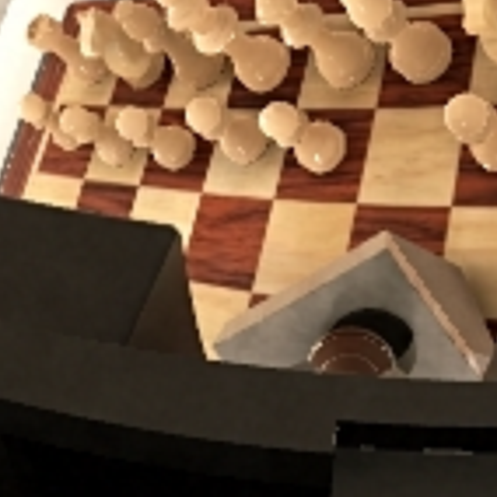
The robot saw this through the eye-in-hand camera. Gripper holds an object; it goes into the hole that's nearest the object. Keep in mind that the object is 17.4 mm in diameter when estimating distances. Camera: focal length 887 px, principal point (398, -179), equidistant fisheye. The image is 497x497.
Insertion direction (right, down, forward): [-0.02, 0.28, 0.96]
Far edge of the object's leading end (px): (349, 402)
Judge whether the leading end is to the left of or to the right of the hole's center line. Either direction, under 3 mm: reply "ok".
Left
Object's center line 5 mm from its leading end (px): (350, 372)
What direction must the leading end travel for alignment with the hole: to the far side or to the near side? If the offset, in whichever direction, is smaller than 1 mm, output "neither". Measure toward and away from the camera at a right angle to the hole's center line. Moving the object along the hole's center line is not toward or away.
Near side
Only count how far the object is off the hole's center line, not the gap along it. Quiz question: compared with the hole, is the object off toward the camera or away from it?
Away from it
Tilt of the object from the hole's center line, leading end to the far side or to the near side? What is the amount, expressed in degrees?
Can't tell exactly from this view: probably between 12° to the near side and 21° to the far side. A closer look or another angle would help.
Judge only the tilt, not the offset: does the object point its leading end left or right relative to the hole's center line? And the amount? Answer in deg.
Hard to tell from this view: probably between 14° left and 16° right. I'd look again from closer, or from another side.
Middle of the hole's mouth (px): (371, 350)
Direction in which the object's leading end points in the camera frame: [-0.02, 0.29, 0.96]
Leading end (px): (351, 365)
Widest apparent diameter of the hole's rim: 92 px
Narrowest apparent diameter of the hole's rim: 82 px
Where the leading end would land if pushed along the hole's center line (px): (352, 361)
